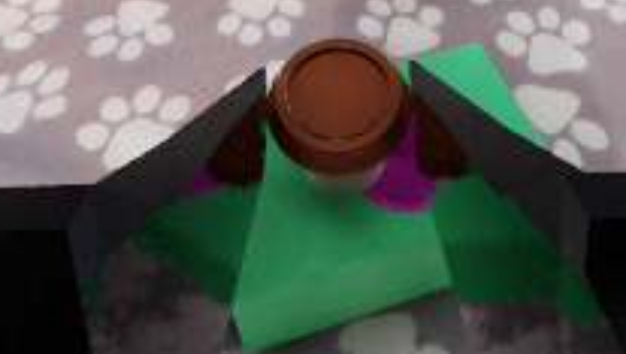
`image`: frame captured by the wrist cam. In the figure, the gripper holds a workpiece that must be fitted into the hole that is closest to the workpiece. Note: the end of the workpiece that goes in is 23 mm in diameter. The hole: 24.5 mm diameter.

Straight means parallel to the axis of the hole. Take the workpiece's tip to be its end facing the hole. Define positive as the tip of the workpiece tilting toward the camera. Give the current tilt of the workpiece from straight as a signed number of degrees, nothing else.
-8
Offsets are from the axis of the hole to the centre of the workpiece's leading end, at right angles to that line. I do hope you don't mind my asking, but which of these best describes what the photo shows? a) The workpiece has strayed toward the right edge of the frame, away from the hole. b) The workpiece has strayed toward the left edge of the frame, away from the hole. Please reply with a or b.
b
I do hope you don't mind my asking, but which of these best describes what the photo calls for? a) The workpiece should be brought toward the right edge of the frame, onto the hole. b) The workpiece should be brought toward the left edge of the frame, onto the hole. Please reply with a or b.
a
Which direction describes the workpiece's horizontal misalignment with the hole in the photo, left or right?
Left
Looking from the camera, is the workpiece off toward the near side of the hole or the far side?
Near side
